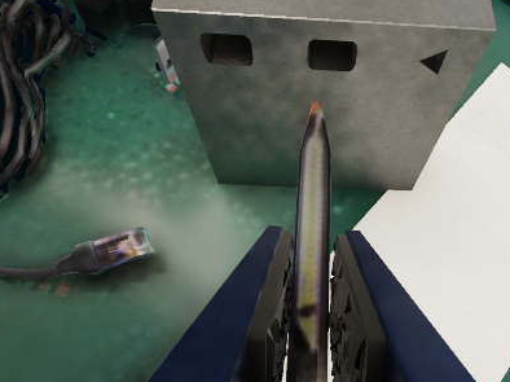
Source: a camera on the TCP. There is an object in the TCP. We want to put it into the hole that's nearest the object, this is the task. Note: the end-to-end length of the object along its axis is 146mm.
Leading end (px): (317,102)
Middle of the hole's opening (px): (332,56)
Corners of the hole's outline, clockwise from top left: (307,38), (359,41), (354,72), (307,69)
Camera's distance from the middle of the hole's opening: 13.3 cm
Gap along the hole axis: 1.26 cm
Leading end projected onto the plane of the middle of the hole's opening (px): (318,72)
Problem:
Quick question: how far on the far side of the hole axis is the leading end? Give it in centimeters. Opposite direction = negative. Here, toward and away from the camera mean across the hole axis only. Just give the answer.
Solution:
0.60
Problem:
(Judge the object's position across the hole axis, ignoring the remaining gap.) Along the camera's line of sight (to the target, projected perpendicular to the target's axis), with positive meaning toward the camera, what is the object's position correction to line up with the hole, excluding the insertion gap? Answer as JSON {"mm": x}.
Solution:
{"mm": 6.0}
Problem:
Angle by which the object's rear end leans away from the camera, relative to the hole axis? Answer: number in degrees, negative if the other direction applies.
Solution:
2
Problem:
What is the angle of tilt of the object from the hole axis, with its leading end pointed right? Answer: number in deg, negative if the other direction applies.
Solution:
0
